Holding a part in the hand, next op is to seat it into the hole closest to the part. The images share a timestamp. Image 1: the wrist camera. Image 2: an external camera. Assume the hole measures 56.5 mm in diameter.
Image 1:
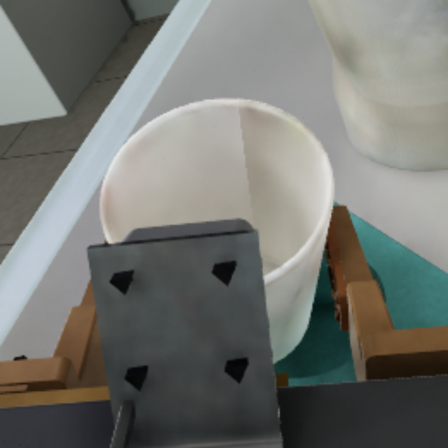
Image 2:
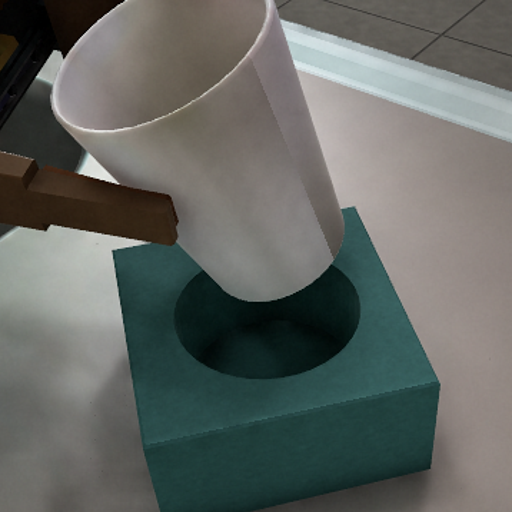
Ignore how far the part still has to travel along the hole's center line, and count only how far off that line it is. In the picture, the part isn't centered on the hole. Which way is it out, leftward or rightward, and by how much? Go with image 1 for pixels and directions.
Leftward, 18.3 mm

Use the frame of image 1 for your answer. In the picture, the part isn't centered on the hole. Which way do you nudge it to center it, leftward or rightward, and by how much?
Rightward, 18.3 mm

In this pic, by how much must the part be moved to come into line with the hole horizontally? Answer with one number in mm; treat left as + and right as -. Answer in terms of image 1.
-18.3 mm

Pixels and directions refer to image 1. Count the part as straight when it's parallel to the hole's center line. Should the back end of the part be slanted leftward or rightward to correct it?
It should be slanted leftward.

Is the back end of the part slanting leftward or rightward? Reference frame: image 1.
It slants rightward.

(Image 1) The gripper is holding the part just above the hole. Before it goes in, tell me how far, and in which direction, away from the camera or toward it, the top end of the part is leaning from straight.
20 degrees, toward the camera

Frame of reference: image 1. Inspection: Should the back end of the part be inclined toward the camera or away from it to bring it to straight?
The back end should be inclined 20° away from the camera.

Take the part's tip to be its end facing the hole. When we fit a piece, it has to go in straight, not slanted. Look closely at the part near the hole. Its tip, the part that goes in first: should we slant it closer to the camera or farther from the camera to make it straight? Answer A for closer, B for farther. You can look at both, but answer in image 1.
A
